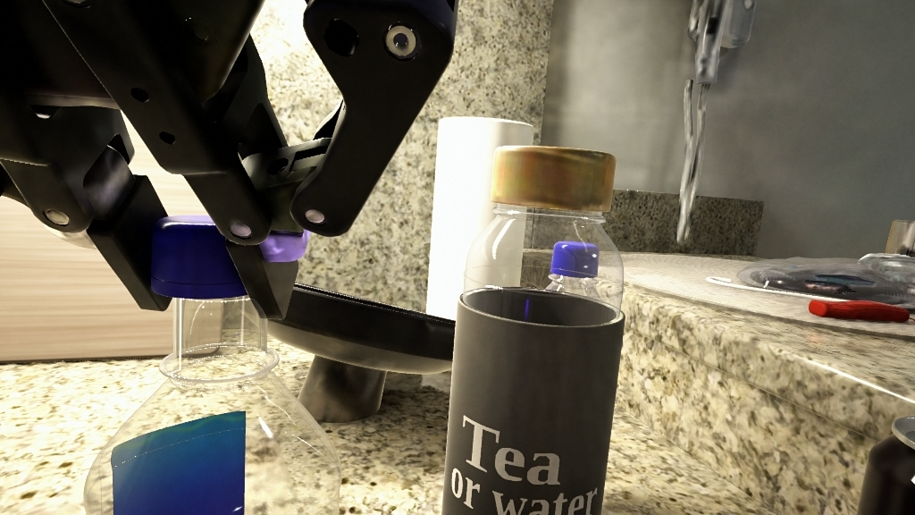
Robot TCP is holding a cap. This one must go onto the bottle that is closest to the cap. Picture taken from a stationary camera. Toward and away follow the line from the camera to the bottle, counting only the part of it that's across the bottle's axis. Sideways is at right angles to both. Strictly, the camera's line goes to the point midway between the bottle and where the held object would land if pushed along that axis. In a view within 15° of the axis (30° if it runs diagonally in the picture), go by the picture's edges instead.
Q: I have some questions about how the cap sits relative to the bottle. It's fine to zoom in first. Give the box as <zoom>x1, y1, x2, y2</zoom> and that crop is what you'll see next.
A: <zoom>130, 150, 320, 340</zoom>
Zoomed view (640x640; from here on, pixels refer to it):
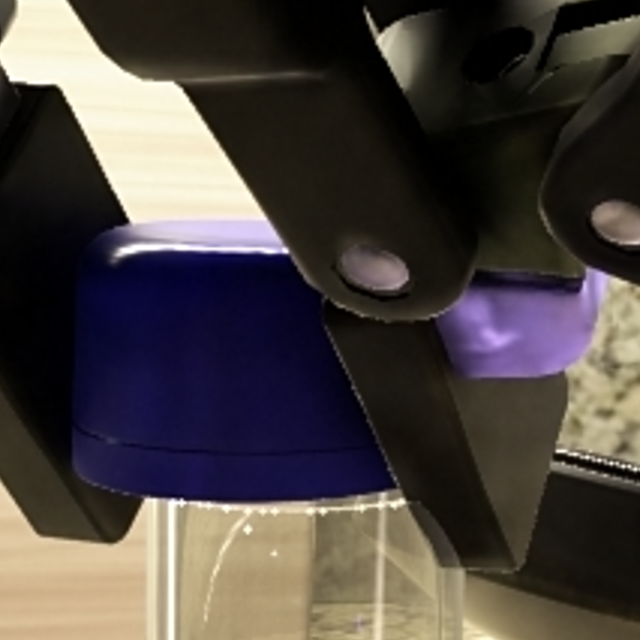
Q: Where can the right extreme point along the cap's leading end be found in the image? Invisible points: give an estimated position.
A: [455, 459]
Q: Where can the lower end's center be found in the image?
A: [272, 462]
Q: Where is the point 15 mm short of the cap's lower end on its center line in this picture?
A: [272, 290]
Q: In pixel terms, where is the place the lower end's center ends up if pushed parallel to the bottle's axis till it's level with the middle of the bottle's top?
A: [272, 473]
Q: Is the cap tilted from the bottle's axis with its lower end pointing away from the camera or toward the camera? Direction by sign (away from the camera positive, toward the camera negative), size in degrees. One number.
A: 0.5
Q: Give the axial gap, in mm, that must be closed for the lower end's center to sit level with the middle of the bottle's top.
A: 1.0 mm
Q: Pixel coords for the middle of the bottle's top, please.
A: [311, 478]
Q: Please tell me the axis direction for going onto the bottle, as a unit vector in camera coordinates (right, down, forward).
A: [-0.07, 0.99, 0.14]
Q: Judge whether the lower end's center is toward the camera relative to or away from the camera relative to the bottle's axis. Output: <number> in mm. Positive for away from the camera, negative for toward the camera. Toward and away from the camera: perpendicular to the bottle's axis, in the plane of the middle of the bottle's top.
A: 2.2
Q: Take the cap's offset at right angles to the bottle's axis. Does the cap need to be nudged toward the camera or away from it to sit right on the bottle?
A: Toward it
